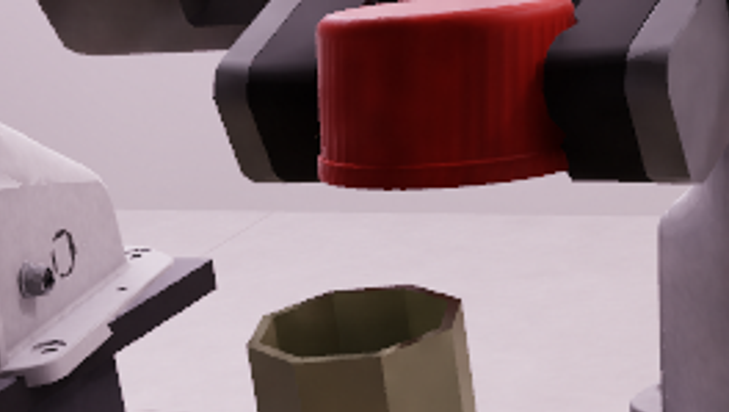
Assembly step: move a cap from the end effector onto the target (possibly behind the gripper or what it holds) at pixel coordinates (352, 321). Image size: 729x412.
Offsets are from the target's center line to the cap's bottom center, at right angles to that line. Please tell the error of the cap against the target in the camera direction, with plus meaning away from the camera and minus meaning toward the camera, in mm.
+10.1 mm
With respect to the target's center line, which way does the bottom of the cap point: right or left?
left
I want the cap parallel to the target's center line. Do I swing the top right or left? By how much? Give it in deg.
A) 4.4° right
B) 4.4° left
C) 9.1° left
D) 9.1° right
B
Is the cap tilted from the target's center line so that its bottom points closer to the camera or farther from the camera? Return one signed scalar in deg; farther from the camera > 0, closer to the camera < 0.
-7.4
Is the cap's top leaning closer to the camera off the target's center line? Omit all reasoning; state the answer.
no
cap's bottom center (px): (452, 169)
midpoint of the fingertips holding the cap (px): (431, 141)
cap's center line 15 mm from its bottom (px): (444, 39)
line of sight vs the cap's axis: 82.0°
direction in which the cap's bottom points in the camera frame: [0.10, 0.97, 0.23]
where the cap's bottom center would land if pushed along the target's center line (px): (466, 276)
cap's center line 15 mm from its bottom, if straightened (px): (435, 43)
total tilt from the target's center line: 8.6°
